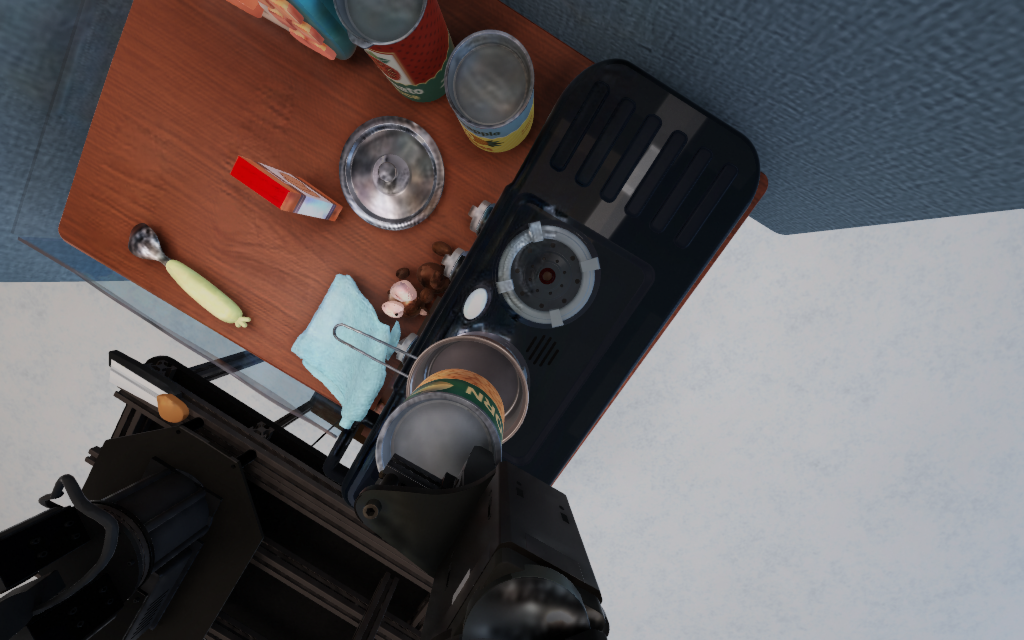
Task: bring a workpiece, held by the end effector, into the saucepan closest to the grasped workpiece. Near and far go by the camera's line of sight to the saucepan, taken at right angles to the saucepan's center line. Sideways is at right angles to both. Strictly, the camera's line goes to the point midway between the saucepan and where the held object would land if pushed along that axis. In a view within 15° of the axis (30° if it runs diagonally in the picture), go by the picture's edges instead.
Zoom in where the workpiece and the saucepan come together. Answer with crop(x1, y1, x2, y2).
crop(380, 270, 610, 500)
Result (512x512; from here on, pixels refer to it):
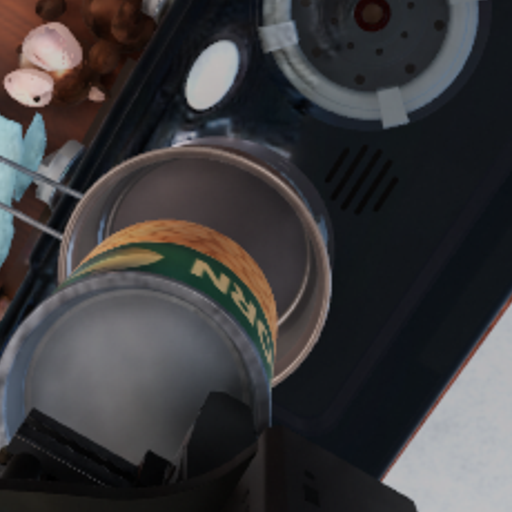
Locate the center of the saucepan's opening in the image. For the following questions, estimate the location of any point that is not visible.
(192, 282)
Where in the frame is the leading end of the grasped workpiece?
(171, 322)
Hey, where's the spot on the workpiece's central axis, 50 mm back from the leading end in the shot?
(134, 401)
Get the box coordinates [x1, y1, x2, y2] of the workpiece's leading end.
[65, 219, 276, 423]
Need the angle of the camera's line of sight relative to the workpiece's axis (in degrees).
23.7°
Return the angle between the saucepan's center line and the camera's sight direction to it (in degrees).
25.2°
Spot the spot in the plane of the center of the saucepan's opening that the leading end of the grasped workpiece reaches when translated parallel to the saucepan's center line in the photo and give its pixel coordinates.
(191, 282)
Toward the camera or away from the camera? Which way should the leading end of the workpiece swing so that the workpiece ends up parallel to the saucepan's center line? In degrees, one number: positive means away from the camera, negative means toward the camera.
-4.7
